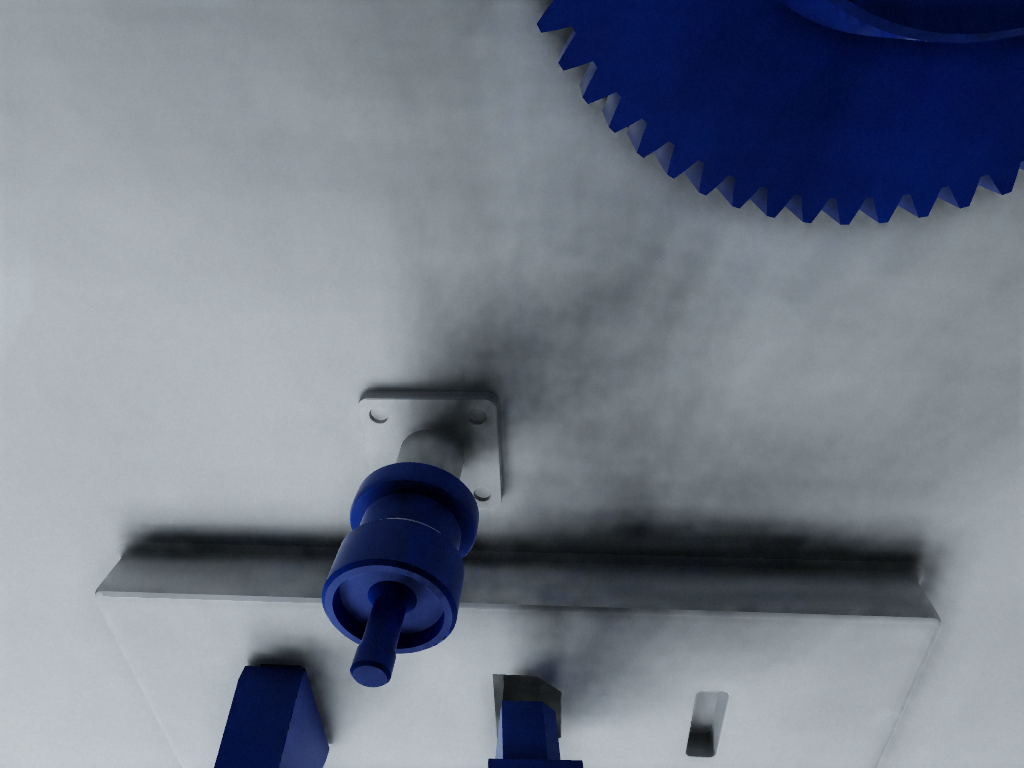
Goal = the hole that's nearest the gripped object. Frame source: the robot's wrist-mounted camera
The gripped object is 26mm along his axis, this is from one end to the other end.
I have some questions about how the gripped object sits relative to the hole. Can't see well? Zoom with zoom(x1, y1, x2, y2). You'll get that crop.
zoom(440, 608, 600, 768)
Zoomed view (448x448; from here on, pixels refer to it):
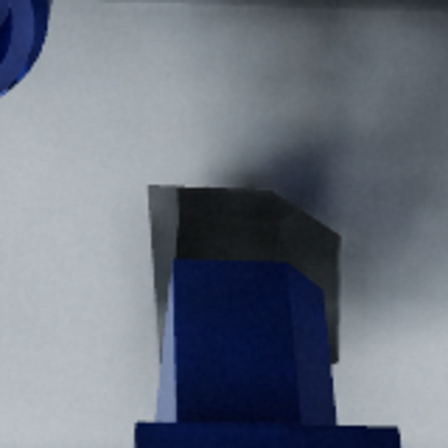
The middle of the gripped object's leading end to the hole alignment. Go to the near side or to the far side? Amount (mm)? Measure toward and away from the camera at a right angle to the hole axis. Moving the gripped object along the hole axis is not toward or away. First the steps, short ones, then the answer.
Leading end at (235, 367), hole at (239, 295)
Gap along the axis ≈ 3.7 mm
Pushed straight in, it lands at (238, 302)
Its miss has a component of 6.9 px to the far side
Scale that way ≈ 10.92 px/mm
Offset = 6.9 / 10.92 = 0.6 mm
Answer: near side, 0.6 mm
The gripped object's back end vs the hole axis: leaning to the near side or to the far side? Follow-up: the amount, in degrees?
near side, 5°
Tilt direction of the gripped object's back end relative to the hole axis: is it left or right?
right
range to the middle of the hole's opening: 11.1 cm
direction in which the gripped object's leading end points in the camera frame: [-0.03, -0.43, 0.90]
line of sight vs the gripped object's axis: 55°
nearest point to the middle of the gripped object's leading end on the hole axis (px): (236, 360)
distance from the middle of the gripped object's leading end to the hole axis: 0.6 mm
